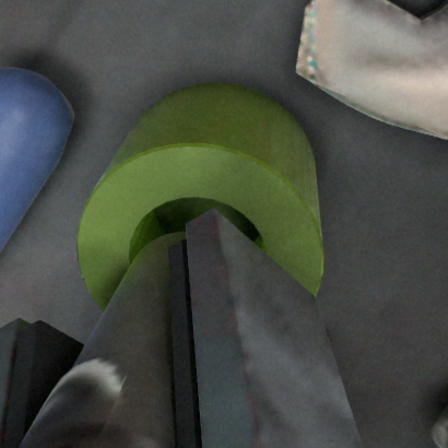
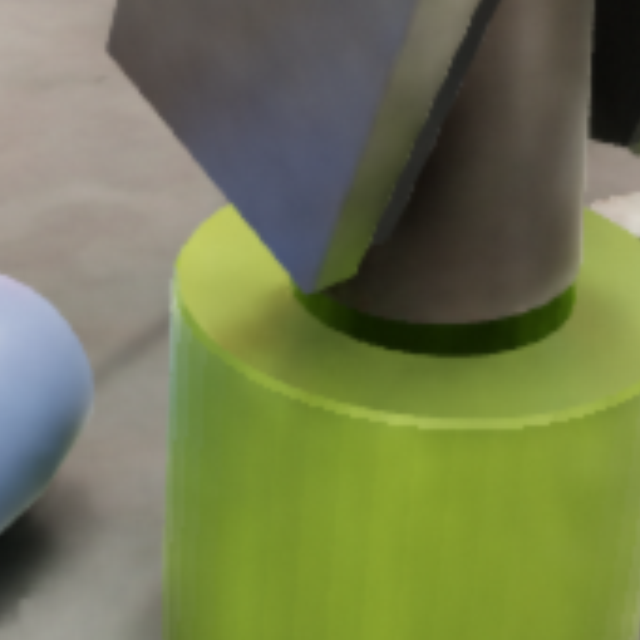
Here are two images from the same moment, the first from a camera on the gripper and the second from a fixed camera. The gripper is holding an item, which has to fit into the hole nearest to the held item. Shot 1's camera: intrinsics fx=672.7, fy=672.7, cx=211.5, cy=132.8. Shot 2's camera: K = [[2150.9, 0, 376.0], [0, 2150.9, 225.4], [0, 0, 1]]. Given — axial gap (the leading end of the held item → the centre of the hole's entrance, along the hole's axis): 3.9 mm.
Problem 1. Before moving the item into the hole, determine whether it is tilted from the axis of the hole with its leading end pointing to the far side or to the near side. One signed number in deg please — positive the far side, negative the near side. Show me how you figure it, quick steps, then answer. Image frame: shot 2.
Leading end at (440, 255)
10 mm back along its center line: (442, 129)
If it were straight, that would be at (453, 131)
The difference has a component of 0.9 px to the far side
At about 5.95 px/mm, that's 0.9 / 5.95 = 0.2 mm
Its tail end leans asin(0.2 / 10) = 1° that way, so its leading end points to the near side
=> -1
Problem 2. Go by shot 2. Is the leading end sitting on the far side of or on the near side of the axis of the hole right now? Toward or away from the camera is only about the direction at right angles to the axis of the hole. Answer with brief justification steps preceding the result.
Shot 2: leading end at (440, 255), hole at (432, 281)
Shot 1: leading end at (193, 292), hole at (197, 260)
Let g be the gap along the axis, d the offset away from shot 2's camera, and s the offset to the right in shot 2
s ≈ 0.4 mm
In shot 2 it looks 1.9 mm out along the axis: 0.88 g + 0.48 d = 1.9
In shot 1 it looks 4.7 mm out along the axis: 0.53 g - 0.85 d - 0.02 s = 4.7
Solving: g = 3.9 mm, d = -3.1 mm
=> near side
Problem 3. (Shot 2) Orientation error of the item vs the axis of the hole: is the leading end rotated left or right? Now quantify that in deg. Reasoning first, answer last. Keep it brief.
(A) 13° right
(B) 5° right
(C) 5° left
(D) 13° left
Leading end at (440, 255)
10 mm back along its center line: (442, 129)
If it were straight, that would be at (453, 131)
The difference has a component of 11.1 px left
At about 14.21 px/mm, that's 11.1 / 14.21 = 0.8 mm
Its tail end leans asin(0.8 / 10) = 5° that way, so its leading end points right
=> B
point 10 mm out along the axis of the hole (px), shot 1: (188, 298)
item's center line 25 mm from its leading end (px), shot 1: (148, 408)
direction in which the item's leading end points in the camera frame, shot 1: [0.18, -0.32, 0.93]
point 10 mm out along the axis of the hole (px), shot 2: (444, 160)
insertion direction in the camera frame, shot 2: [-0.07, 0.88, 0.46]
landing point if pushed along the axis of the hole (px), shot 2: (435, 302)
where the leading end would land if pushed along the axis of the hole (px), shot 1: (196, 278)
